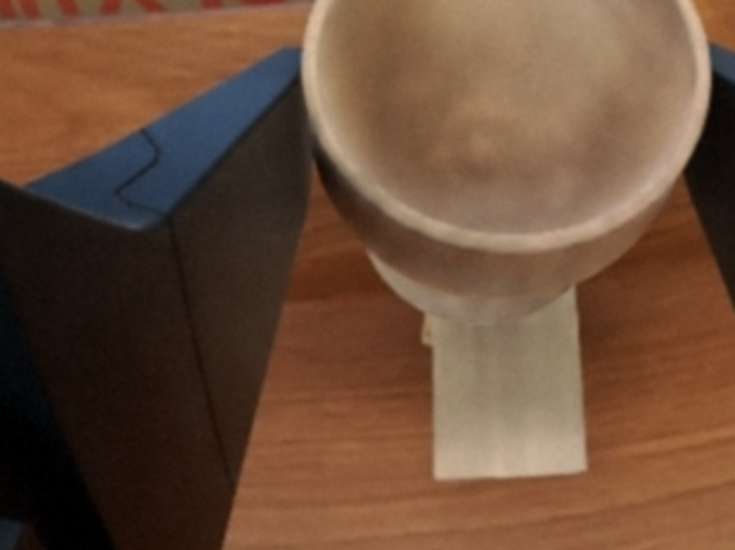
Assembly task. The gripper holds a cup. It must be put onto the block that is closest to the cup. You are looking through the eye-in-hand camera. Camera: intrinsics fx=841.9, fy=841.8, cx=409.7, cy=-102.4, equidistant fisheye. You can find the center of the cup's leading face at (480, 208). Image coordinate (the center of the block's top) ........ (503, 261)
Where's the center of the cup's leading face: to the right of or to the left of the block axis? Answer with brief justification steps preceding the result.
Lower end at (480, 208), block at (503, 261)
Gap along the axis ≈ 31.7 mm
Pushed straight on, it lands at (473, 257)
Its miss has a component of 30.0 px to the left
Scale that way ≈ 4.89 px/mm
Offset = 30.0 / 4.89 = 6.1 mm
So: left

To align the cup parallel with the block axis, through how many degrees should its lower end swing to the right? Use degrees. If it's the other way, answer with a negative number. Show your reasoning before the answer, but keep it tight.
Lower end at (480, 208)
50 mm back along its center line: (503, 79)
If it were straight, that would be at (498, 72)
The difference has a component of 6.2 px to the right
At about 8.43 px/mm, that's 6.2 / 8.43 = 0.7 mm
Its back end leans asin(0.7 / 50) = 1° that way, so its lower end points to the left
So: 1

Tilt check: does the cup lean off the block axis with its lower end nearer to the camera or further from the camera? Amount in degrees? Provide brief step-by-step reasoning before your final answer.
If it were straight, the cup would be seen about 19° from end-on
It's seen about 18° from end-on
Its back end leans 19 - 18 = 1° nearer to the camera, so its lower end points further from the camera
So: 1° further
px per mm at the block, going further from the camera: 4.6
